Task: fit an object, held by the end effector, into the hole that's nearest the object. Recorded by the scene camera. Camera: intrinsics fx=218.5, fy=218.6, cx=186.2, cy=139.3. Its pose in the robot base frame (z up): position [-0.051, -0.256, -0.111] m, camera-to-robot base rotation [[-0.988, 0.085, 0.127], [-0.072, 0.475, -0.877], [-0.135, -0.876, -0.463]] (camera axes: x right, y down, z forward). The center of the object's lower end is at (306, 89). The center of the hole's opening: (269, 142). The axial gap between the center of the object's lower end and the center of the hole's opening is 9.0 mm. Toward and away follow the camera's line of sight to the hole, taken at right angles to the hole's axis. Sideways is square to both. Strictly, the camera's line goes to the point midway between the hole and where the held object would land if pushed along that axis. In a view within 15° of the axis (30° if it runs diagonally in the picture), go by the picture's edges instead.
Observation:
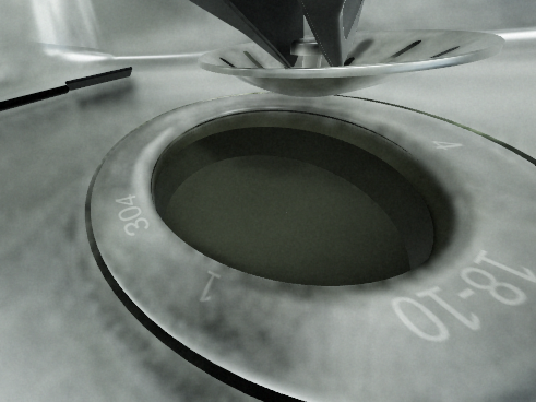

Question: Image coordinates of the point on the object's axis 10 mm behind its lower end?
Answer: (309, 63)

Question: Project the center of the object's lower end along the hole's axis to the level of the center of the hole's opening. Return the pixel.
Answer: (303, 111)

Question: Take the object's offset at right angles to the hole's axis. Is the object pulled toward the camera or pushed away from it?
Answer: pushed

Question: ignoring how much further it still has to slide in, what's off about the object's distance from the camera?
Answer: it's too far

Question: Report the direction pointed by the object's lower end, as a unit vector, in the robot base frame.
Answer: [0.01, 0.01, -1.00]

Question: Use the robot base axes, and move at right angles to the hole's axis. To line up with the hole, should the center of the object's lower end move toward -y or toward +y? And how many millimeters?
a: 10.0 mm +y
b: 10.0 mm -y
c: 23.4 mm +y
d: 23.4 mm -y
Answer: c

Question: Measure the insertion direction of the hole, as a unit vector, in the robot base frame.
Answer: [0.00, 0.00, -1.00]

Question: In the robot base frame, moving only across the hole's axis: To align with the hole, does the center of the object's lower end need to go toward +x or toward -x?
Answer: +x

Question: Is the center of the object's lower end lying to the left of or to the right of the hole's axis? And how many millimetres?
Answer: right, 10.7 mm

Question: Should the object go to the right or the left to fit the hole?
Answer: It should go to the left.

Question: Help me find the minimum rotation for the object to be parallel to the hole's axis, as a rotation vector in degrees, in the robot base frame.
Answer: [0, 1, 0]

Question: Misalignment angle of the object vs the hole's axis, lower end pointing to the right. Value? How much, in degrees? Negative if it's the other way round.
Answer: -1

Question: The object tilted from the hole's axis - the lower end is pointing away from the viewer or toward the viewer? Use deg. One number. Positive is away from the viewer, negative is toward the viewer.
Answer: -1

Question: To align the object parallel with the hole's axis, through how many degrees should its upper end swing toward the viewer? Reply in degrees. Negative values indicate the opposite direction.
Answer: 1
